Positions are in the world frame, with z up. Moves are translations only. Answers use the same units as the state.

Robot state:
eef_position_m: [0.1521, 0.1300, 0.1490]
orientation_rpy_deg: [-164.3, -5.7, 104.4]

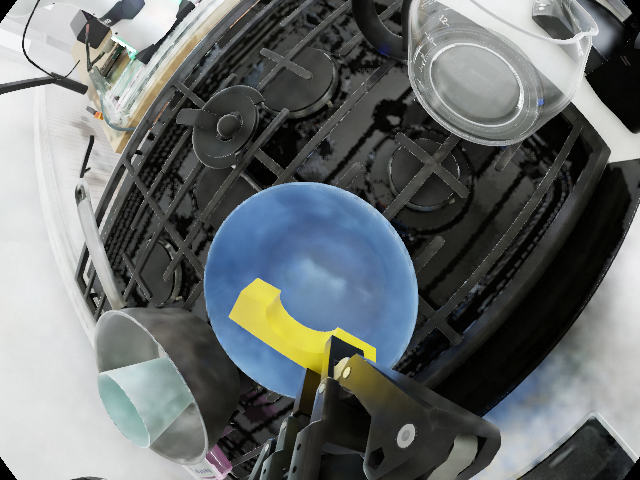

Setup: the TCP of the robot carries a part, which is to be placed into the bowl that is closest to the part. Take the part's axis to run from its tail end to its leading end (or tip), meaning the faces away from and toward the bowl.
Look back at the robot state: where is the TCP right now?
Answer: [0.1521, 0.1300, 0.1490]
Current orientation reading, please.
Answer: [-164.3, -5.7, 104.4]
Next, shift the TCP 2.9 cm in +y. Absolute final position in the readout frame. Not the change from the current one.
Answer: [0.1521, 0.1590, 0.1490]
